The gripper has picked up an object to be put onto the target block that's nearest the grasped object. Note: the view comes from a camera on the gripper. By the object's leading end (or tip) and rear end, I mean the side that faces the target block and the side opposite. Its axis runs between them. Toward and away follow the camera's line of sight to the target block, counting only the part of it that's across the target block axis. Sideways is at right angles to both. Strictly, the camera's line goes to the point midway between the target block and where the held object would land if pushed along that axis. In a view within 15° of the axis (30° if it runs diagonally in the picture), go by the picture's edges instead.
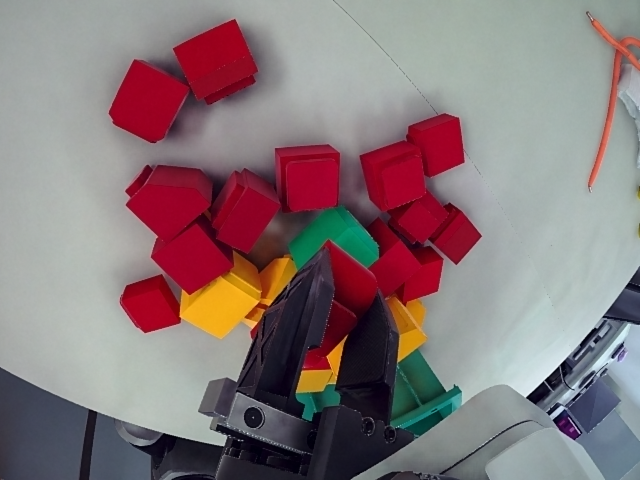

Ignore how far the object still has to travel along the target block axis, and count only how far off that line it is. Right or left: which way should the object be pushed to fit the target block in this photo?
It should be pushed to the right.
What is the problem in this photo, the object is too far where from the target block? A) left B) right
A
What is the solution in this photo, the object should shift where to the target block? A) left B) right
B
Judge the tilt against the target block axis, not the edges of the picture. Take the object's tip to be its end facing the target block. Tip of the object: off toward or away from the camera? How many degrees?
Away, 13°
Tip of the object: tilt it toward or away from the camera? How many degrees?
Toward, 13°
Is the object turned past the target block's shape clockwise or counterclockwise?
counterclockwise
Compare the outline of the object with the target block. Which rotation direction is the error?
Counterclockwise
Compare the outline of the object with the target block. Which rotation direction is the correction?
Clockwise
